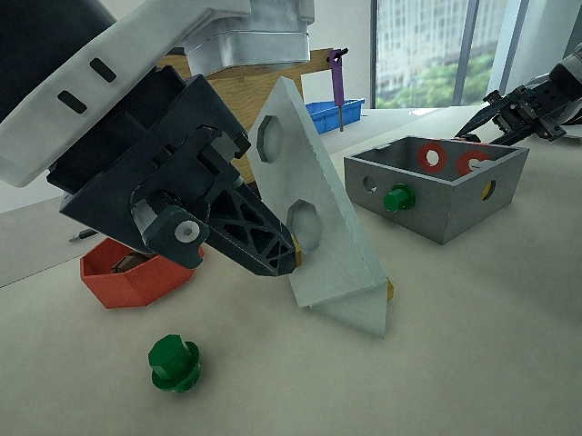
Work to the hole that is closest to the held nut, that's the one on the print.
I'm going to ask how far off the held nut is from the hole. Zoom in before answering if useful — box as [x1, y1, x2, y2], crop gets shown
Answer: [230, 160, 390, 320]
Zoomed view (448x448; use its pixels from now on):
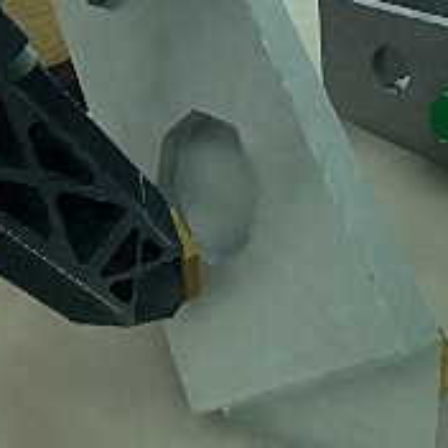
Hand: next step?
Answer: Tilt the held nut's back end 13 degrees toward the top of the picture and 5 degrees to the near side, pivoting on its leading end. Move the held nut 12 mm toward the top of the picture and 13 mm to the near side. Then push it straight in.
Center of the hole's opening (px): (202, 186)
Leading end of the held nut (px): (162, 248)
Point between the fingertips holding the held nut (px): (148, 266)
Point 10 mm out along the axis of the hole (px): (167, 192)
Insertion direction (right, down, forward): [0.78, -0.09, 0.62]
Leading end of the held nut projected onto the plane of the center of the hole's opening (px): (178, 245)
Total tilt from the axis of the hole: 14 degrees
